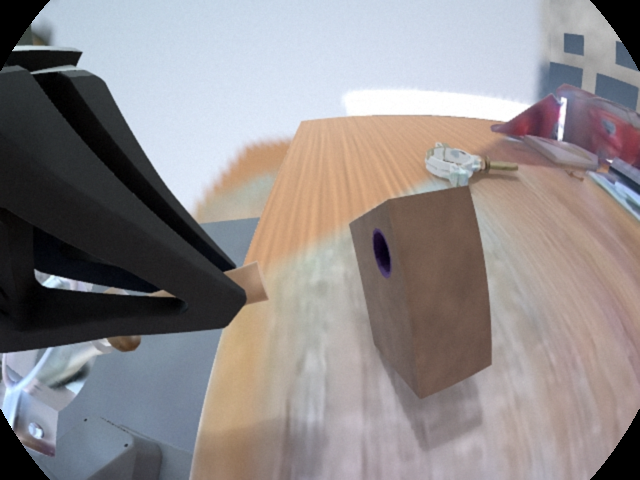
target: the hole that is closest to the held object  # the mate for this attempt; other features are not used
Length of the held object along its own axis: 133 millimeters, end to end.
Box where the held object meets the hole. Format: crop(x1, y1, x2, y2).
crop(240, 140, 470, 370)
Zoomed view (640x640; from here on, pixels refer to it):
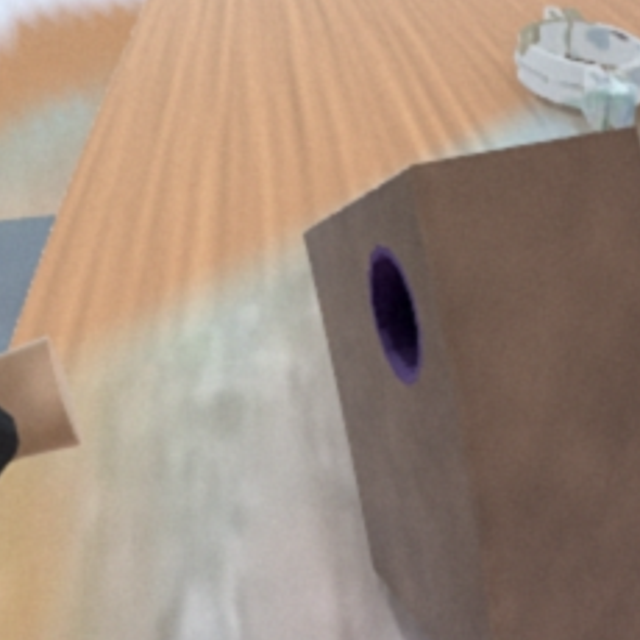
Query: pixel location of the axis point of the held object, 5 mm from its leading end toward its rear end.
(20, 404)
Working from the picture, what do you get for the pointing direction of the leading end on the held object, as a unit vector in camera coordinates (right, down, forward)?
[0.94, -0.29, 0.17]
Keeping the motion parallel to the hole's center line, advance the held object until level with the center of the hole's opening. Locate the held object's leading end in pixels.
(409, 312)
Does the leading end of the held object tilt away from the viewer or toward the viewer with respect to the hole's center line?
away
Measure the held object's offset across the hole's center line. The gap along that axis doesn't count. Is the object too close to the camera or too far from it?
Too close
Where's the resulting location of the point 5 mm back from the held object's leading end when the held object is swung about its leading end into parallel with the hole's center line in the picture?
(20, 400)
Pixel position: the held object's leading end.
(65, 391)
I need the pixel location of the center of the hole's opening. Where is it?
(393, 315)
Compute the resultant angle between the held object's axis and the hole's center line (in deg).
6.6°
